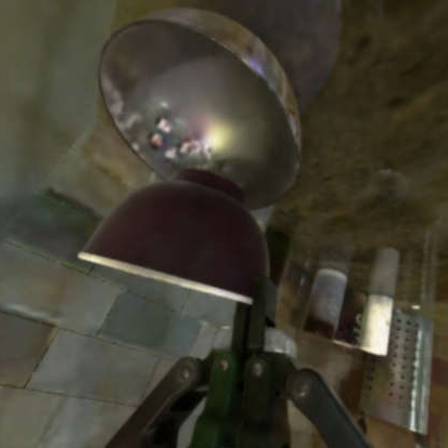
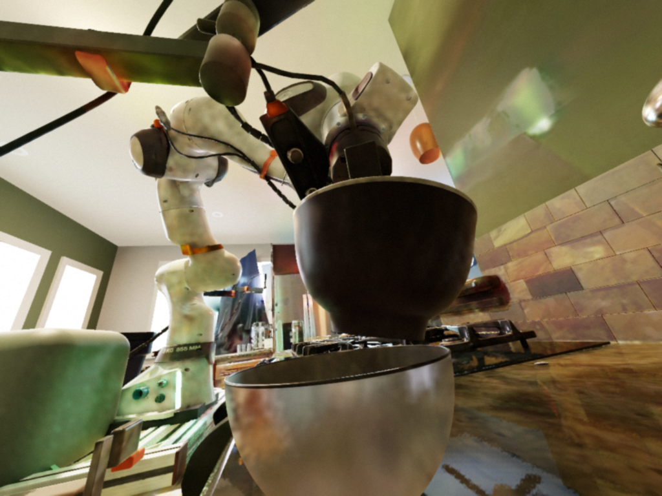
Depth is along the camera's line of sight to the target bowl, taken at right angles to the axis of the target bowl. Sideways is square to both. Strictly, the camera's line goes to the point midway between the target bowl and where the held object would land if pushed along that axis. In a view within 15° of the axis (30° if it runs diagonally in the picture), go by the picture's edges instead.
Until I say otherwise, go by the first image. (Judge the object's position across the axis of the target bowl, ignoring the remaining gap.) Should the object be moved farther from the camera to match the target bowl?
No

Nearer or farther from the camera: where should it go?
nearer

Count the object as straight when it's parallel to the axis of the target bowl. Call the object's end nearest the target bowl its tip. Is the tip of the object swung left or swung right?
It's swung left.

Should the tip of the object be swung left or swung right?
It should be swung right.

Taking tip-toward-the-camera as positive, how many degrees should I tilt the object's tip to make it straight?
-8 degrees

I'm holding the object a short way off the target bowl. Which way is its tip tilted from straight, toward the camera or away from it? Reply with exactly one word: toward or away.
toward

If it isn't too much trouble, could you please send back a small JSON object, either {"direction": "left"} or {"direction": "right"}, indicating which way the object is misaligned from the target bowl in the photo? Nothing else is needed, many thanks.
{"direction": "right"}

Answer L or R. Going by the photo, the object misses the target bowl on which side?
R

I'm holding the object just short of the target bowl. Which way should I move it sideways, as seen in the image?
Left.
